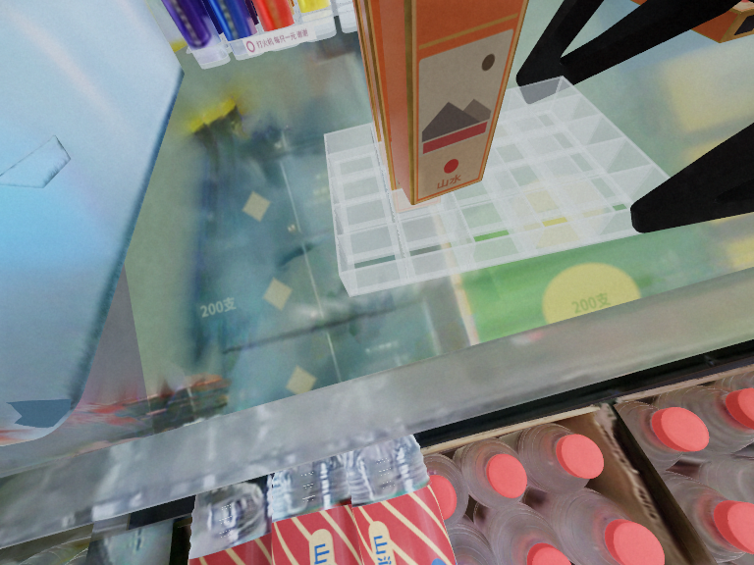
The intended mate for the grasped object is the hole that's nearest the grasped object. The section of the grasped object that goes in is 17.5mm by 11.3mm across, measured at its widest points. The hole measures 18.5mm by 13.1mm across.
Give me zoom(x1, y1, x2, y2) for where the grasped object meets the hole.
zoom(290, 0, 690, 400)
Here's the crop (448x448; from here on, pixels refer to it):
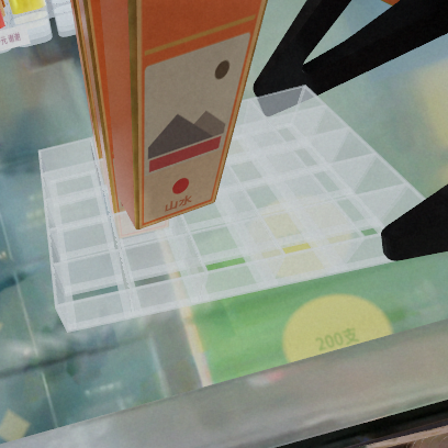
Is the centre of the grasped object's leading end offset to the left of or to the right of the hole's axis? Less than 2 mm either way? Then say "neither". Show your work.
Lower end at [164, 199], hole at [161, 260]
Gap along the axis ≈ 20.0 mm
Pushed straight in, it lands at [163, 261]
Its miss has a component of 1.6 px right
Scale that way ≈ 3.9 px/mm
Offset = 1.6 / 3.9 = 0.4 mm
Answer: neither
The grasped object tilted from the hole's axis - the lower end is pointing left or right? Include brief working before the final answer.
Lower end at [164, 199]
30 mm back along its center line: [178, 22]
If it were straight, that would be at [170, 15]
The difference has a component of 8.8 px right
At about 7.98 px/mm, that's 8.8 / 7.98 = 1.1 mm
Its rear end leans asin(1.1 / 30) = 2° that way, so its lower end points left
Answer: left
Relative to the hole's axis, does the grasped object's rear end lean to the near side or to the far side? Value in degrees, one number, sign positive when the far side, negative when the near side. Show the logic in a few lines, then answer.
If it were straight, the grasped object would be seen about 50° from end-on
It's seen about 46° from end-on
Its rear end leans 50 - 46 = 4° to the near side, so its lower end points to the far side
Answer: -4
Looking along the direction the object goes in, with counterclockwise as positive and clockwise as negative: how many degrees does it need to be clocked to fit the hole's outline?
-9°
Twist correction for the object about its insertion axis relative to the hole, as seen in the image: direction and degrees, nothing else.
clockwise 9°
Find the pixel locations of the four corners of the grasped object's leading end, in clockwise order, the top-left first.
[116, 195], [191, 169], [216, 203], [136, 232]
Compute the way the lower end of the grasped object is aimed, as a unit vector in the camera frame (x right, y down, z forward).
[0.12, 0.44, 0.89]
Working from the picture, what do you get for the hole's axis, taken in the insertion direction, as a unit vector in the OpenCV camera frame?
[0.15, 0.51, 0.85]
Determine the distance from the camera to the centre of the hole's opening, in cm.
8.9 cm
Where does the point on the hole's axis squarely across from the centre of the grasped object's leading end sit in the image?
[162, 198]
